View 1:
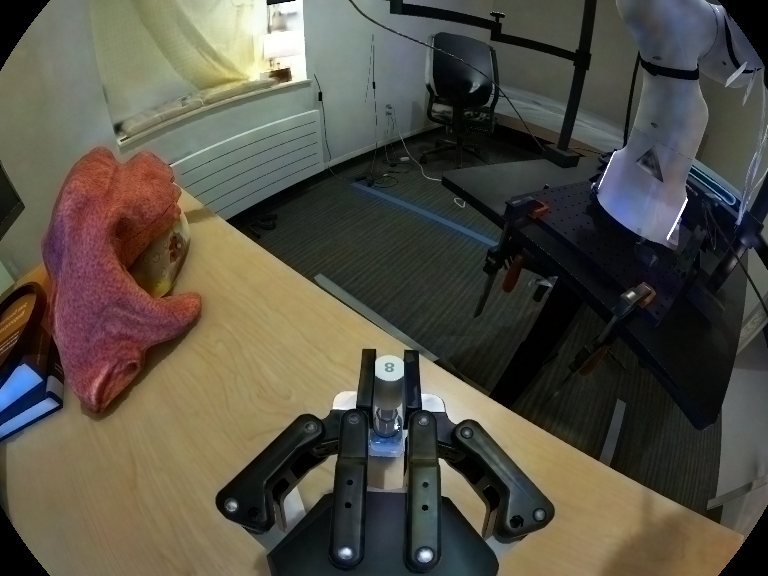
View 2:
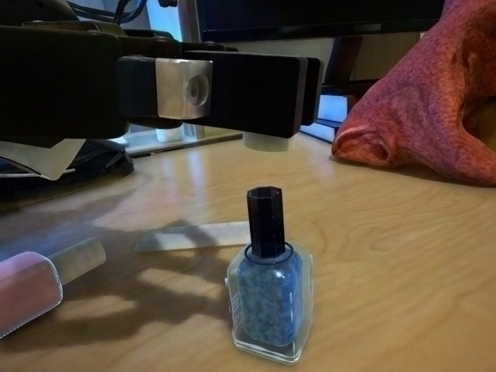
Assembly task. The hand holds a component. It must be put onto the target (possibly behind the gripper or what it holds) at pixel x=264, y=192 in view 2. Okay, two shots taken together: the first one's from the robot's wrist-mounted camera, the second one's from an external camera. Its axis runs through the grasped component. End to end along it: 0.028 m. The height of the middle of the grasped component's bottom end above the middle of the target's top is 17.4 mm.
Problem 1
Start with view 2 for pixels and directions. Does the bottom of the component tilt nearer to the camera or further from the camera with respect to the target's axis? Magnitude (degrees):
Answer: 4 degrees further
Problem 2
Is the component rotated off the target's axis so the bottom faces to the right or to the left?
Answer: left
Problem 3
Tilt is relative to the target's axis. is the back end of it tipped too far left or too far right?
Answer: right
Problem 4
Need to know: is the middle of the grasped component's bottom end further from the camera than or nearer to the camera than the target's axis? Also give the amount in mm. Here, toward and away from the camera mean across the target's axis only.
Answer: 1 mm nearer
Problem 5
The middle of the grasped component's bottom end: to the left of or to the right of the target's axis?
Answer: right
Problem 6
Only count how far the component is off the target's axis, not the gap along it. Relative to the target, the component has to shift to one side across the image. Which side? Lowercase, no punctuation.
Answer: left
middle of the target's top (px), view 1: (387, 412)
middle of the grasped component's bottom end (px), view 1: (387, 397)
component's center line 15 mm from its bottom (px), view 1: (388, 382)
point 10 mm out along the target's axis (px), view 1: (387, 406)
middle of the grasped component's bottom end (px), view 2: (268, 144)
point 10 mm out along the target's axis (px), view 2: (262, 165)
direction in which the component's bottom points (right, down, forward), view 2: [-0.06, 0.92, 0.39]
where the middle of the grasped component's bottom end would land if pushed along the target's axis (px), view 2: (271, 192)
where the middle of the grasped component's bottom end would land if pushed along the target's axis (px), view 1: (386, 408)
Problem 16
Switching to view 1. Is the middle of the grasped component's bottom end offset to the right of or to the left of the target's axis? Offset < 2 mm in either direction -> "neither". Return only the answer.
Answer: neither
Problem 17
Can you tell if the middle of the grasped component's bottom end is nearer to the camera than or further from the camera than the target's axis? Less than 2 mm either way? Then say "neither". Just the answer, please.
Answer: further
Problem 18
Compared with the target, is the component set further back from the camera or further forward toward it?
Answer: Further back
